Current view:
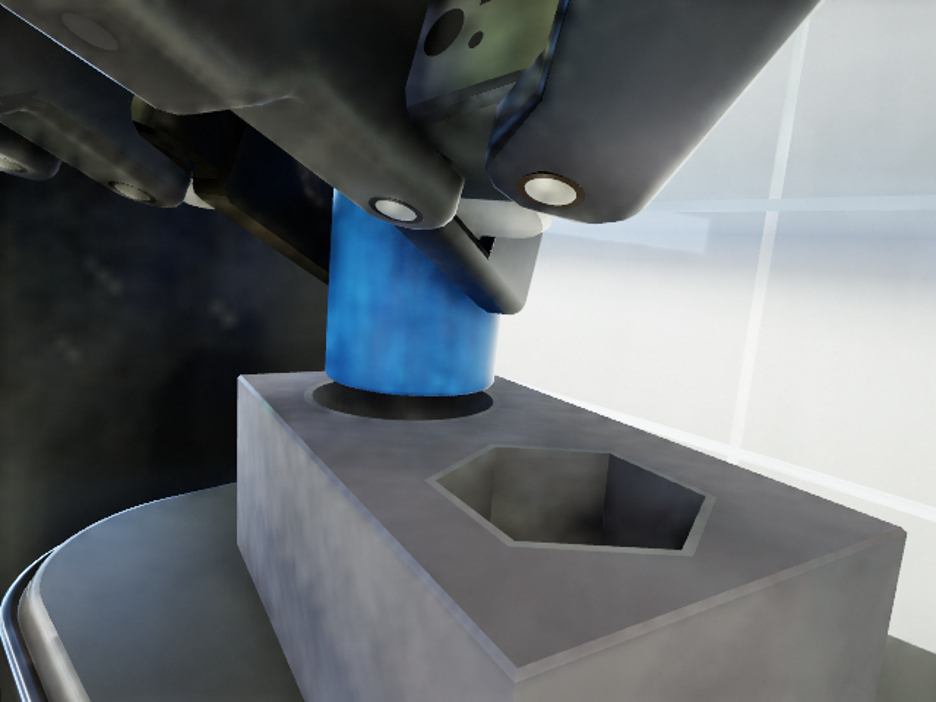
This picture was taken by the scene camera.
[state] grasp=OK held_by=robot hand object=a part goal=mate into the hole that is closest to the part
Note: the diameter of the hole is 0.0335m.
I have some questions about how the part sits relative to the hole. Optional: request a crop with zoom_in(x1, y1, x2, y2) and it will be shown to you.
zoom_in(210, 190, 540, 520)
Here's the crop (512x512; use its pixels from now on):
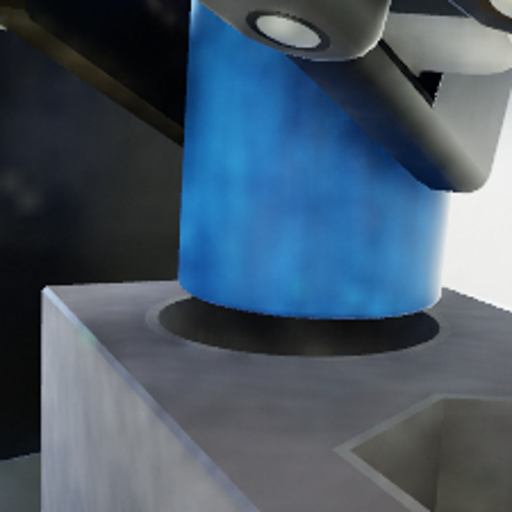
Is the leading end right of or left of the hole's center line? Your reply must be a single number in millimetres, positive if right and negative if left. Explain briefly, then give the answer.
Leading end at (311, 290), hole at (301, 318)
Gap along the axis ≈ 3.2 mm
Pushed straight in, it lands at (309, 315)
Its miss has a component of 8.3 px right
Scale that way ≈ 8.3 px/mm
Offset = 8.3 / 8.3 = 1.0 mm
Final answer: 1.0
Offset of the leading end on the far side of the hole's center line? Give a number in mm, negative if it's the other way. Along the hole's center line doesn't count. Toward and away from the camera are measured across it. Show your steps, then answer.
Leading end at (311, 290), hole at (301, 318)
Gap along the axis ≈ 3.2 mm
Pushed straight in, it lands at (309, 315)
Its miss has a component of 3.5 px away from the camera
Scale that way ≈ 1.97 px/mm
Offset = 3.5 / 1.97 = 1.8 mm
Final answer: 1.8
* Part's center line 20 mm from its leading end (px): (322, 125)
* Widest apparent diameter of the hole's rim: 283 px
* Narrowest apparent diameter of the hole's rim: 67 px
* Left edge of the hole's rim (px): (159, 312)
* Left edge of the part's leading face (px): (179, 282)
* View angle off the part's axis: 78°
